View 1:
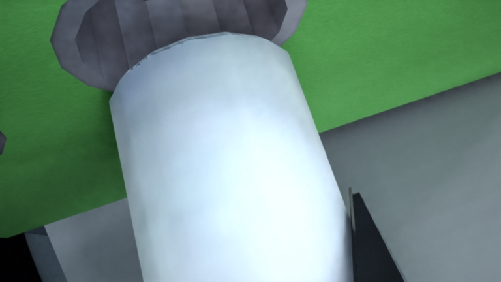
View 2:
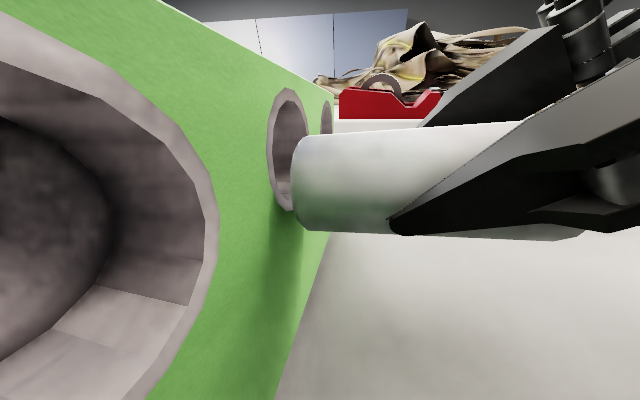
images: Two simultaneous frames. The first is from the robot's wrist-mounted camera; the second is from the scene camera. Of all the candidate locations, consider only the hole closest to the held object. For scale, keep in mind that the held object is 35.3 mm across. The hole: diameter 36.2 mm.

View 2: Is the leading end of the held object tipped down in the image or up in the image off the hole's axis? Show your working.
Leading end at (304, 184)
30 mm back along its center line: (385, 183)
If it were straight, that would be at (385, 188)
The difference has a component of 5.6 px up in the image
At about 2.81 px/mm, that's 5.6 / 2.81 = 2.0 mm
Its tail end leans asin(2.0 / 30) = 4° that way, so its leading end points down in the image
=> Down
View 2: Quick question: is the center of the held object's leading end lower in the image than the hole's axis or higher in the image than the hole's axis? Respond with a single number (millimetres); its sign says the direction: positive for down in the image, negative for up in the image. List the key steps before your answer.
Leading end at (304, 184), hole at (294, 153)
Gap along the axis ≈ 4.2 mm
Pushed straight in, it lands at (294, 183)
Its miss has a component of 29.5 px down in the image
Scale that way ≈ 2.6 px/mm
Offset = 29.5 / 2.6 = 11.3 mm
=> 11.3
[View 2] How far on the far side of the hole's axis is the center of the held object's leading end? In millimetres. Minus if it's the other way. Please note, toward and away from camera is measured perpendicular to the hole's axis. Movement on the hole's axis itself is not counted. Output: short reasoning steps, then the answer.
View 2: leading end at (304, 184), hole at (294, 153)
View 1: leading end at (201, 83), hole at (186, 35)
Let g be the gap along the axis, d the offset away from view 2's camera, and s the offset downward in view 2
s ≈ 11.4 mm
In view 2 it looks 4.0 mm out along the axis: 0.94 g + 0.35 d - 0.03 s = 4.0
In view 1 it looks 0.5 mm across the axis (right is positive): 1.0 d - 0.05 s = 0.5
Solving: g = 4.2 mm, d = 1.1 mm
=> 1.1
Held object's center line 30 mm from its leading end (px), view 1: (243, 231)
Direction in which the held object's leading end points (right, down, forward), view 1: [-0.27, -0.89, 0.37]
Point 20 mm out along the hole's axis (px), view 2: (346, 155)
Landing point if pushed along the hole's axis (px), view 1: (196, 65)
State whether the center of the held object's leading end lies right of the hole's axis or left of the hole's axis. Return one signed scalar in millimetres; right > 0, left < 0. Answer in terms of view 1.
0.5
